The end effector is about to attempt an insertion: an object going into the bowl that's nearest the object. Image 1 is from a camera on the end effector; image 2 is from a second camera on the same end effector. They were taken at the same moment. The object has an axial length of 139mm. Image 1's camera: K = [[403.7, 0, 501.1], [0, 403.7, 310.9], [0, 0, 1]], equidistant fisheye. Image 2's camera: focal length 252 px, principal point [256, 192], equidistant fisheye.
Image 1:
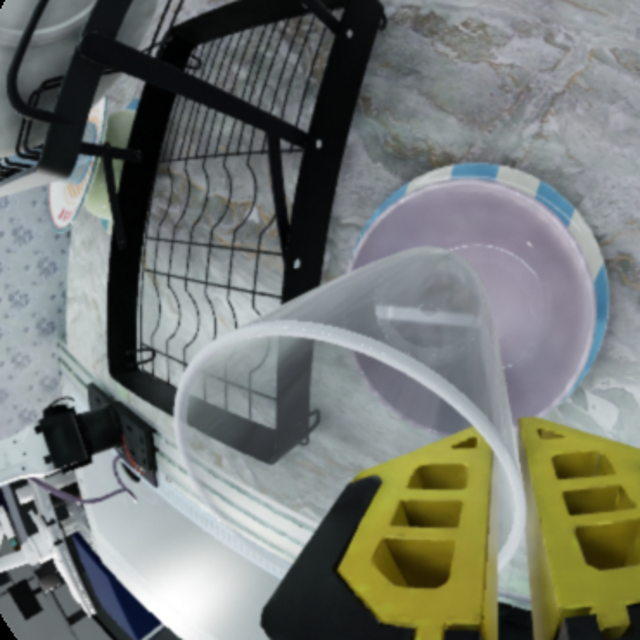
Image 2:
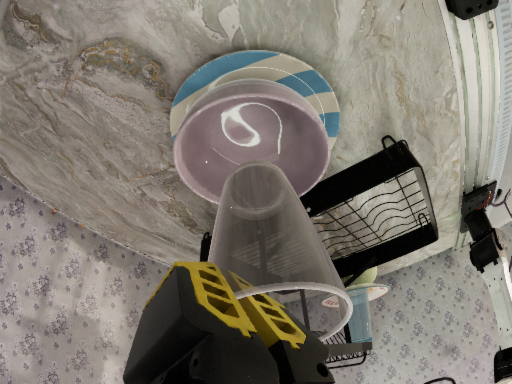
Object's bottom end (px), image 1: [429, 304]
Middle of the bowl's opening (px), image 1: [457, 312]
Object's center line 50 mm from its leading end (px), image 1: [409, 343]
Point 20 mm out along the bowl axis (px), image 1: [447, 315]
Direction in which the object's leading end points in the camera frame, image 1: [0.00, -0.33, 0.94]
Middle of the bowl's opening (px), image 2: [252, 164]
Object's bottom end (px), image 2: [256, 189]
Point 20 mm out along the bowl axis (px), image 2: [252, 179]
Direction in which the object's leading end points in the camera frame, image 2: [-0.08, -0.55, 0.83]
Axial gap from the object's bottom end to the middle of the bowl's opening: 22.2 mm
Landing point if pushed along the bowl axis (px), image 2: [255, 171]
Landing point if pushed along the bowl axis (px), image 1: [442, 302]
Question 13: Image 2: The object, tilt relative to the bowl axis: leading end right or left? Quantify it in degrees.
Left, 3 degrees
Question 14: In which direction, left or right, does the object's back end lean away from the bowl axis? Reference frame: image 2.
Right
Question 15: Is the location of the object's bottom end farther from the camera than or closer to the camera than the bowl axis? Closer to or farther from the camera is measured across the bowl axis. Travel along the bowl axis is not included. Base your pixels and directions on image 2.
Farther
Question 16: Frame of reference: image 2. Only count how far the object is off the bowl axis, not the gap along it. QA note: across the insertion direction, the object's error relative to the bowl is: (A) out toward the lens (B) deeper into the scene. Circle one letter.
B
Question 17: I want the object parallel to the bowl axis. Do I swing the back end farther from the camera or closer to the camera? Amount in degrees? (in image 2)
Farther, 17 degrees
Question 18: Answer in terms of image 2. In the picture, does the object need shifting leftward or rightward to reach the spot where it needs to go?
It needs shifting leftward.
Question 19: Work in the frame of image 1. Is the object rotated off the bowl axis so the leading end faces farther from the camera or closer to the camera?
Farther
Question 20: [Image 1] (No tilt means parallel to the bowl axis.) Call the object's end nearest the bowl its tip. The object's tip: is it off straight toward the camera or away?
Away, by 5°.
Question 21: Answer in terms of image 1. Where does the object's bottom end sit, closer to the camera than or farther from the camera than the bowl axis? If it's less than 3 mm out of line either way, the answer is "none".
Farther
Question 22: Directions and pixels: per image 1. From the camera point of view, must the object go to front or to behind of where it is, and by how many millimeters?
To front, 7.6 mm
